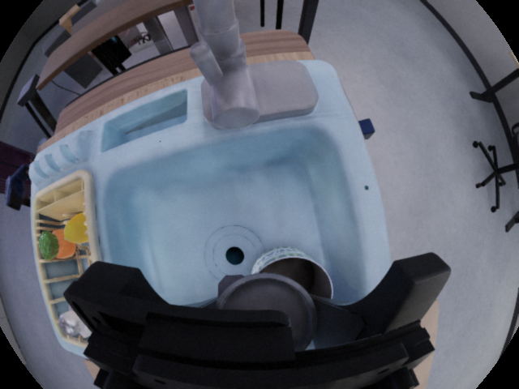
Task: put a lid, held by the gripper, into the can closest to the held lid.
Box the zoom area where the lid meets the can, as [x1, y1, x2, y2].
[190, 169, 410, 389]
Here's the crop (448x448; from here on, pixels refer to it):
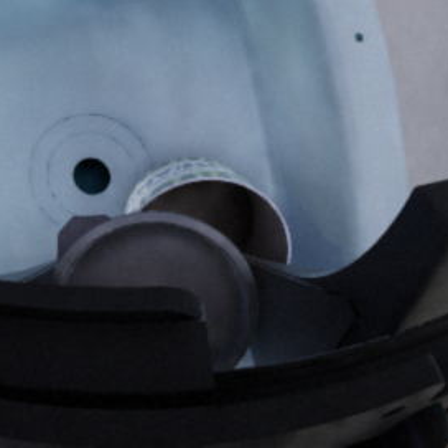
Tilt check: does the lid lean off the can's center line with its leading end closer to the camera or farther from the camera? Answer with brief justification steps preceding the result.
If it were straight, the lid would be seen about 28° from end-on
It's seen about 15° from end-on
Its back end leans 28 - 15 = 13° closer to the camera, so its leading end points farther from the camera
So: farther
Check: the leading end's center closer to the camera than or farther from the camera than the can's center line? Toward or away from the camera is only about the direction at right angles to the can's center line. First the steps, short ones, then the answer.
Leading end at (152, 306), can at (206, 262)
Gap along the axis ≈ 11.0 mm
Pushed straight in, it lands at (152, 292)
Its miss has a component of 19.7 px farther from the camera
Scale that way ≈ 2.51 px/mm
Offset = 19.7 / 2.51 = 7.8 mm
So: farther
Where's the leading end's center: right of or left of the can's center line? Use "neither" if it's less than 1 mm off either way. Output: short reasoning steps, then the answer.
Leading end at (152, 306), can at (206, 262)
Gap along the axis ≈ 11.0 mm
Pushed straight in, it lands at (152, 292)
Its miss has a component of 58.8 px left
Scale that way ≈ 2.9 px/mm
Offset = 58.8 / 2.9 = 20.3 mm
So: left
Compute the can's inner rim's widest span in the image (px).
171 px
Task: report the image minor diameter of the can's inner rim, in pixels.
150 px
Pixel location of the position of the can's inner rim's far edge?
(217, 331)
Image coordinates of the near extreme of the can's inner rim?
(191, 181)
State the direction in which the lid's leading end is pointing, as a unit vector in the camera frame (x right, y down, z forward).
[0.02, 0.35, 0.94]
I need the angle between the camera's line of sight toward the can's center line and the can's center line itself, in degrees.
24°
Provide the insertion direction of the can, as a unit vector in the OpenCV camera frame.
[0.01, 0.13, 0.99]
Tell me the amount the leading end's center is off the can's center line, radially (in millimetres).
21.8 mm
